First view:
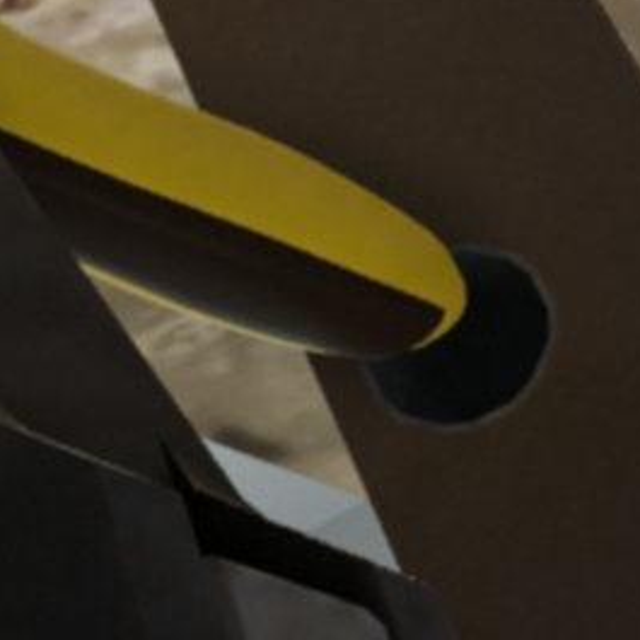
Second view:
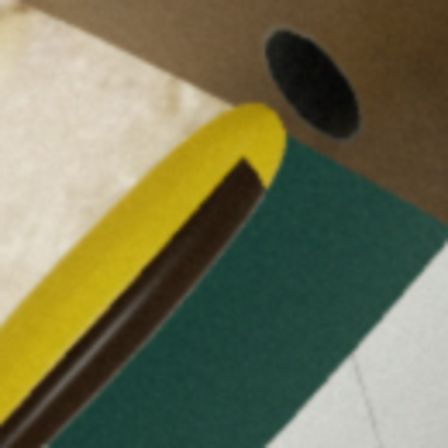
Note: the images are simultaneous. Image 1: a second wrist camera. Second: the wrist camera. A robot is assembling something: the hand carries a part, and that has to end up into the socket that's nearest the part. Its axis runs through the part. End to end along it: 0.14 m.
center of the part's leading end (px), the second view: [273, 117]
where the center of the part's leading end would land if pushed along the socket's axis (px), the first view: [460, 332]
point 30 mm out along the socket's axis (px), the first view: [276, 213]
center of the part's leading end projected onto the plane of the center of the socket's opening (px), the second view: [310, 82]
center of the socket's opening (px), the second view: [311, 85]
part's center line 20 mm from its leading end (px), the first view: [275, 247]

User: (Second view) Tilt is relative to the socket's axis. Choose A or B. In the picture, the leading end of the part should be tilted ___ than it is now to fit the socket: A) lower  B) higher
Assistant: A
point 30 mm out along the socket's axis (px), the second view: [80, 302]

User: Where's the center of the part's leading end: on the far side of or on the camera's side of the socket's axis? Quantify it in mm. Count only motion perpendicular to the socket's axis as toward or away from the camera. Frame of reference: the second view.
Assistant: 0 mm
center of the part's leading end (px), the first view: [432, 313]

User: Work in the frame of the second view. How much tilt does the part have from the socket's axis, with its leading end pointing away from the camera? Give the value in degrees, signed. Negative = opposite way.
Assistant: -6
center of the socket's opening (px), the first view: [456, 336]

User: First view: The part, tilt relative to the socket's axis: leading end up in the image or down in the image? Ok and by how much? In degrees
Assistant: 1° up

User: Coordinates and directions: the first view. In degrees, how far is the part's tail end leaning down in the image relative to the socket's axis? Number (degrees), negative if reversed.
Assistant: 1
